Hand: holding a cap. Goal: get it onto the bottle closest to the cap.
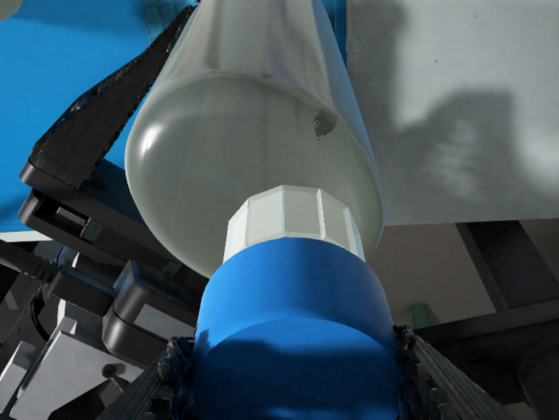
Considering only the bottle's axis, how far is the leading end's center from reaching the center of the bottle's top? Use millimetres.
7.3 mm
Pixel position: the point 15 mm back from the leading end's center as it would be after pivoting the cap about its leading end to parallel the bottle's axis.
(295, 376)
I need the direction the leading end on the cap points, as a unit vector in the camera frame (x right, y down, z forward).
[-0.01, -0.49, 0.87]
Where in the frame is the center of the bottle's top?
(294, 291)
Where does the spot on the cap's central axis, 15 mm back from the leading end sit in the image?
(296, 371)
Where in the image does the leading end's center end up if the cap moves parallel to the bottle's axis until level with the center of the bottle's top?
(293, 292)
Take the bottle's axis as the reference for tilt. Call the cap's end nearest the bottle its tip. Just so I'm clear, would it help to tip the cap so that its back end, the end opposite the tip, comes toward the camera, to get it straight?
No
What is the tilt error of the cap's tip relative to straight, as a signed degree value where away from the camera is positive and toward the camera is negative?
+5°
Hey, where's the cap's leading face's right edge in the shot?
(387, 313)
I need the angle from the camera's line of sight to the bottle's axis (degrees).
43
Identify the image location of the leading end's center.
(293, 316)
